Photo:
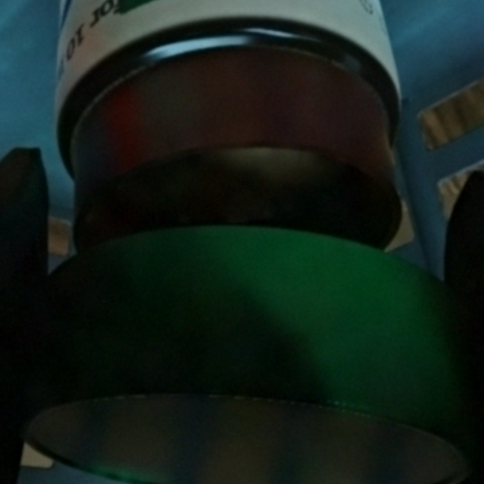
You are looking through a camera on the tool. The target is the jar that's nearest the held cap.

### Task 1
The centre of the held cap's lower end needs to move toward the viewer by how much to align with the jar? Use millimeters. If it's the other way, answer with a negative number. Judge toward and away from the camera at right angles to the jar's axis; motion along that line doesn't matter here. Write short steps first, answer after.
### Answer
Leading end at (247, 329), jar at (236, 239)
Gap along the axis ≈ 21.0 mm
Pushed straight on, it lands at (237, 216)
Its miss has a component of 23.0 px toward the viewer
Scale that way ≈ 2.8 px/mm
Offset = 23.0 / 2.8 = 8.2 mm
So: -8.2
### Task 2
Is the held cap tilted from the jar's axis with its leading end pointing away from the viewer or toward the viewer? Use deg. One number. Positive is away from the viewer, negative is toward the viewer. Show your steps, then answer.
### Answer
Leading end at (247, 329)
20 mm back along its center line: (240, 457)
If it were straight, that would be at (259, 457)
The difference has a component of 0.5 px toward the viewer
At about 1.48 px/mm, that's 0.5 / 1.48 = 0.3 mm
Its rear end leans asin(0.3 / 20) = 1° that way, so its leading end points away from the viewer
So: 1
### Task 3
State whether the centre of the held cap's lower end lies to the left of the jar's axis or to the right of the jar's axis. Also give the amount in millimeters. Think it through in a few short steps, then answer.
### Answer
Leading end at (247, 329), jar at (236, 239)
Gap along the axis ≈ 21.0 mm
Pushed straight on, it lands at (237, 216)
Its miss has a component of 2.7 px to the right
Scale that way ≈ 5.67 px/mm
Offset = 2.7 / 5.67 = 0.5 mm
So: 0.5 mm right
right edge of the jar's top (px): (402, 224)
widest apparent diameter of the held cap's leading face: 429 px
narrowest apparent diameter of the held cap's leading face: 169 px
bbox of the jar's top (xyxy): [73, 141, 402, 305]
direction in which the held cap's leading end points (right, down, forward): [0.09, -0.88, 0.46]
